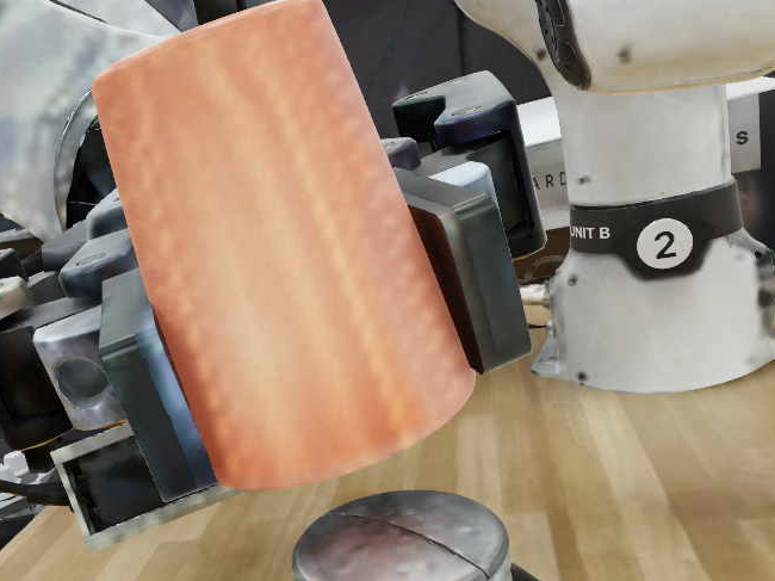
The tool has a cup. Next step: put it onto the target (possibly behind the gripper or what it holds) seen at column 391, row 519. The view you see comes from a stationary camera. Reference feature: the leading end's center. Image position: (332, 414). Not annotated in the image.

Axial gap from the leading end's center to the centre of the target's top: 16.9 mm
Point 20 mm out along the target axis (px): (369, 388)
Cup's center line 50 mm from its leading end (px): (209, 55)

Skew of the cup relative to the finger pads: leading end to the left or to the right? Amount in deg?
Left, 0.6°
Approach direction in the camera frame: [0.19, 0.95, 0.25]
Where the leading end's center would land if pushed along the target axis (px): (352, 523)

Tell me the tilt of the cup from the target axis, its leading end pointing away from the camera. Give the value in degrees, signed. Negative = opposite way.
+2.0

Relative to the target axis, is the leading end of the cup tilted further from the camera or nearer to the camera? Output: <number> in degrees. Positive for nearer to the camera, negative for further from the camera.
-2.0
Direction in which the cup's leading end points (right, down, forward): [0.32, 0.91, 0.27]

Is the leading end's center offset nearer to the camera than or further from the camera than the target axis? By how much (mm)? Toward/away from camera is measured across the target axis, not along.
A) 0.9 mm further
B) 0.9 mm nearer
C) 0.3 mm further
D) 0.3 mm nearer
A

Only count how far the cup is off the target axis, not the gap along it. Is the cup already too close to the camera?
No
